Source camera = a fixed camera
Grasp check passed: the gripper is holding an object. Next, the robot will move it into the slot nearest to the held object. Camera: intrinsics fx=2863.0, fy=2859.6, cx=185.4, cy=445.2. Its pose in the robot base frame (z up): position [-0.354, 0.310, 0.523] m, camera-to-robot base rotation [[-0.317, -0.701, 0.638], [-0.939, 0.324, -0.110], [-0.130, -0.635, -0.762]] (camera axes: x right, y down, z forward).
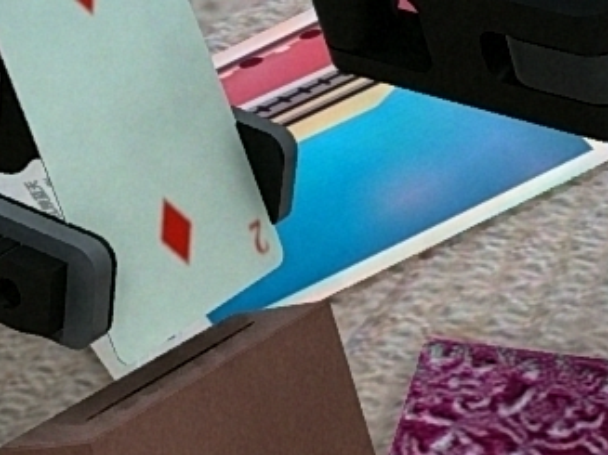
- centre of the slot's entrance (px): [172, 370]
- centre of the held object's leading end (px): [207, 313]
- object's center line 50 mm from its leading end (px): [115, 75]
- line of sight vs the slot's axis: 78.3°
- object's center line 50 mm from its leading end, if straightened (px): [131, 69]
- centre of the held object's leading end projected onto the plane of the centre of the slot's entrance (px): [223, 365]
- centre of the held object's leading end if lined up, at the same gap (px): [156, 318]
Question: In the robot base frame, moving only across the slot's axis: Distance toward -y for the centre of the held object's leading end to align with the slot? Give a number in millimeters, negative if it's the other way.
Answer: -8.6
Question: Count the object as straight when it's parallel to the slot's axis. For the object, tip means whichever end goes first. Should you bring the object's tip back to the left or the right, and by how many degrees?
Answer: The left, 3.9°
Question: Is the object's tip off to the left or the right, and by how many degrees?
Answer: The right, 3.9°
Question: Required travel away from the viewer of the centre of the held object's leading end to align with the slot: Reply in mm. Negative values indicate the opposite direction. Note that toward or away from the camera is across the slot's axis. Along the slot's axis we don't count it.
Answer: 10.6
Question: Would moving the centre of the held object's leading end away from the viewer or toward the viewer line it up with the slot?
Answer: away
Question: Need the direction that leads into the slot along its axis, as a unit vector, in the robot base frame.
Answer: [-0.60, 0.00, -0.80]
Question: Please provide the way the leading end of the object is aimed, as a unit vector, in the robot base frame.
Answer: [-0.60, -0.07, -0.80]
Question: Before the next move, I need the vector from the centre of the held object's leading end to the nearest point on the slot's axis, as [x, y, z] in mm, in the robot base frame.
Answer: [9.5, 8.6, -7.1]
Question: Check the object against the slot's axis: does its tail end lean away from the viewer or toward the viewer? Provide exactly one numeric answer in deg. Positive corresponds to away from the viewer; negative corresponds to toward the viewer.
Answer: -0.3
